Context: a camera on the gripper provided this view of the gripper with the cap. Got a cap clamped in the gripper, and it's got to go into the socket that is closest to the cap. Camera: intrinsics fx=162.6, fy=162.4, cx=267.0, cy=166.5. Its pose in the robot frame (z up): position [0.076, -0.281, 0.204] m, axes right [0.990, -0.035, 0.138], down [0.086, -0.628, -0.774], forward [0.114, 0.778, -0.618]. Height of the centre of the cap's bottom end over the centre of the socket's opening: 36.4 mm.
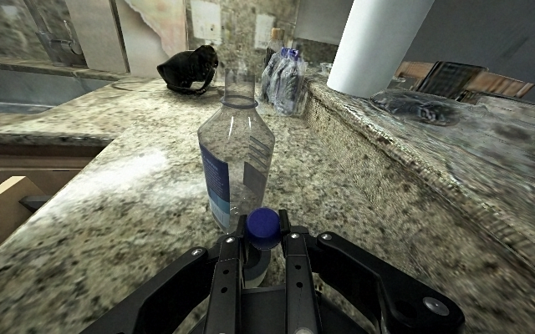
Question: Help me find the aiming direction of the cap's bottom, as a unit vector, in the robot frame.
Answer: [0.17, 0.11, -0.98]

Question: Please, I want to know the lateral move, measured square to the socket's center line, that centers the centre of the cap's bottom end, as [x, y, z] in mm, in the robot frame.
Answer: [-15.1, -0.5, 0.0]

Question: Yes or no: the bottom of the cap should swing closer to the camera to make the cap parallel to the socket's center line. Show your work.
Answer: If it were straight, the cap would be seen about 30° from end-on
It's seen about 23° from end-on
Its rear end leans 30 - 23 = 7° closer to the camera, so its bottom points farther from the camera
Answer: Yes

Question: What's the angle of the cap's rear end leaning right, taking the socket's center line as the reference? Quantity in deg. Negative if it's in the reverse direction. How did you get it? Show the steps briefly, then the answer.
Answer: Bottom at [265, 233]
20 mm back along its center line: [264, 222]
If it were straight, that would be at [268, 220]
The difference has a component of 3.7 px left
At about 1.24 px/mm, that's 3.7 / 1.24 = 3.0 mm
Its rear end leans asin(3.0 / 20) = 9° that way, so its bottom points right
Answer: -9

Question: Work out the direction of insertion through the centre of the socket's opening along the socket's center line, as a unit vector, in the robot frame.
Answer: [0.00, 0.00, -1.00]

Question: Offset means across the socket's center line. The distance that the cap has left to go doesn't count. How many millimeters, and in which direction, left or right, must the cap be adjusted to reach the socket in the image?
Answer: 14.8 mm, left

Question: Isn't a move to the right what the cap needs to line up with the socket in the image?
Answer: No

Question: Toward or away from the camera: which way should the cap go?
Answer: Toward the camera

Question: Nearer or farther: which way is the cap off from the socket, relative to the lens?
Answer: Farther
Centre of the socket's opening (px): [246, 251]
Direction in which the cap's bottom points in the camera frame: [0.03, 0.71, 0.71]
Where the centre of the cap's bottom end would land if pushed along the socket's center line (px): [260, 251]
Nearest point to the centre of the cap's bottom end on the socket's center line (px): [248, 232]
